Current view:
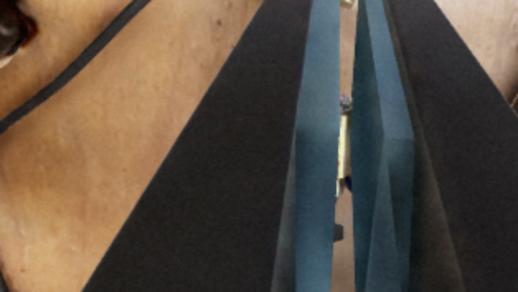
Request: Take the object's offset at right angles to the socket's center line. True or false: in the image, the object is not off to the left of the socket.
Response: True
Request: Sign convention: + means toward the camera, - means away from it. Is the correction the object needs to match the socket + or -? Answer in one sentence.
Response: The correction is +.
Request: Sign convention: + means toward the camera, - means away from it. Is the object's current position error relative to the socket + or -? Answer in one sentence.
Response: The error is -.
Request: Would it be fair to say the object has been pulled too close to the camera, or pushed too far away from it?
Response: pushed
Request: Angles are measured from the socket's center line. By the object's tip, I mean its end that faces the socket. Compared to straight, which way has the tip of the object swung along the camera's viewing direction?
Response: Away from the camera
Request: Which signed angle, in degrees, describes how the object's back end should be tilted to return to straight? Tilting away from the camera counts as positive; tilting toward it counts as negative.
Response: +26°
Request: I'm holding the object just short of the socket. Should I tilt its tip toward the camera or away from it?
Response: Toward the camera.
